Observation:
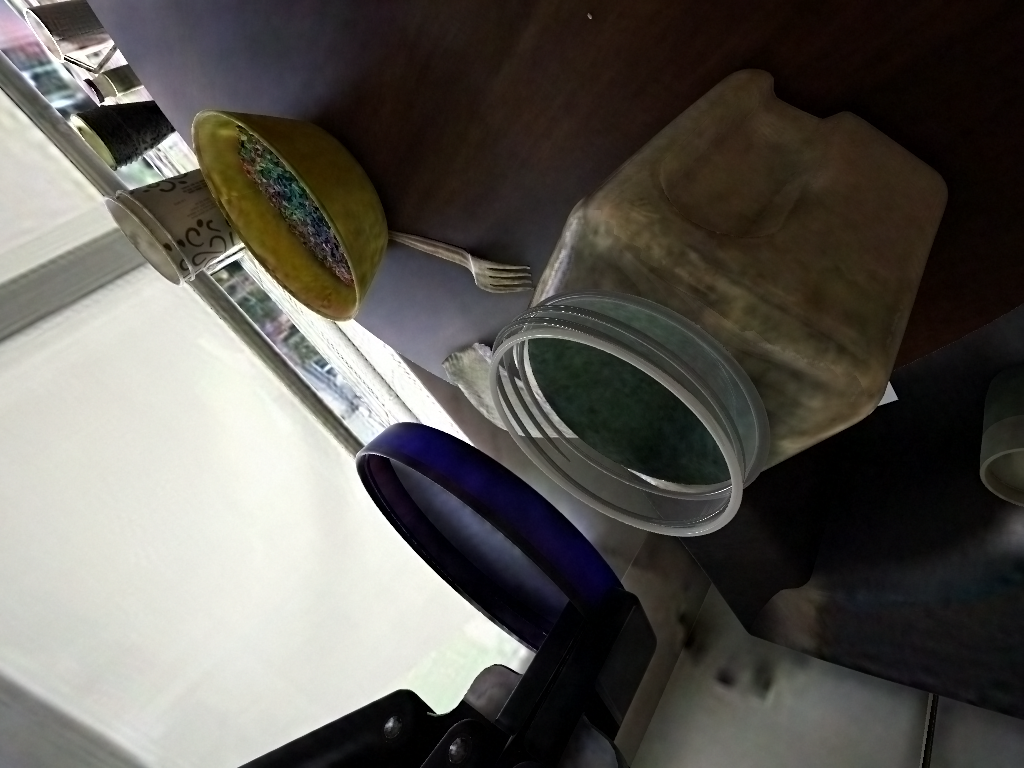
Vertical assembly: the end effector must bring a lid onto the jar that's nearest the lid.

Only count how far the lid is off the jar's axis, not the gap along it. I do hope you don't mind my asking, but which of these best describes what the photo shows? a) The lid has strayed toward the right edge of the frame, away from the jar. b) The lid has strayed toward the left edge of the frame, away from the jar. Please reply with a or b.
b
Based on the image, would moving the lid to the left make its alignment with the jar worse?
Yes
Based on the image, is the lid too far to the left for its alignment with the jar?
Yes
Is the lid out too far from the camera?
Yes
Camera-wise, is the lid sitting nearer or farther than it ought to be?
farther
